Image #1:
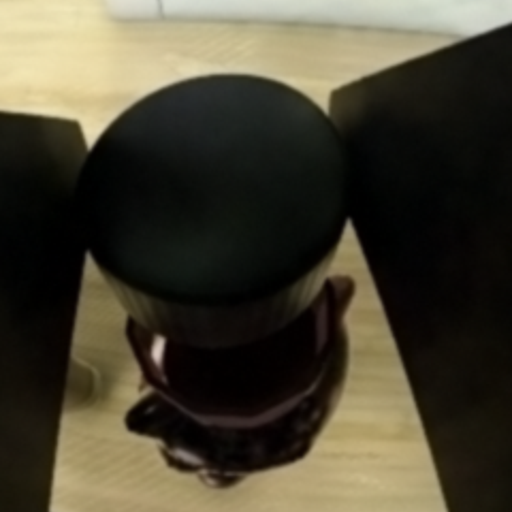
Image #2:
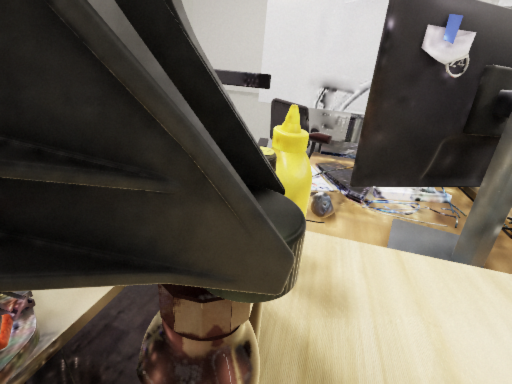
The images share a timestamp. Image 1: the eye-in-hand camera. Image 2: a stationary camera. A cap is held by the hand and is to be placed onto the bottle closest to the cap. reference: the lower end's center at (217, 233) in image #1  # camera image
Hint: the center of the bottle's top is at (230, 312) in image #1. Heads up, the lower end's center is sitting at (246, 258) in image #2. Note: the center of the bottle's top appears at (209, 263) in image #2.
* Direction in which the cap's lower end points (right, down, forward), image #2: [-0.07, 0.91, 0.40]
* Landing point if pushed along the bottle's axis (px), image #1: (219, 241)
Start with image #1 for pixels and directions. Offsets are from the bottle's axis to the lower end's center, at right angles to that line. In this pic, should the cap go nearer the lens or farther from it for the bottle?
Nearer
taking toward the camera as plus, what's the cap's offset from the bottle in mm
-12.7 mm
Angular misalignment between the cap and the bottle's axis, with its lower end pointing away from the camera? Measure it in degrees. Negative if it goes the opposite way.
1
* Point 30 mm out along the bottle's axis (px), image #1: (217, 225)
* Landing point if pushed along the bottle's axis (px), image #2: (245, 266)
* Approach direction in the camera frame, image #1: [0.11, 0.59, 0.80]
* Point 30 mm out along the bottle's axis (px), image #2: (210, 183)
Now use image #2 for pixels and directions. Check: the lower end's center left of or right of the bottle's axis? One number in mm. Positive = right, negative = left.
12.7
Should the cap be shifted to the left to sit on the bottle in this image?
Yes
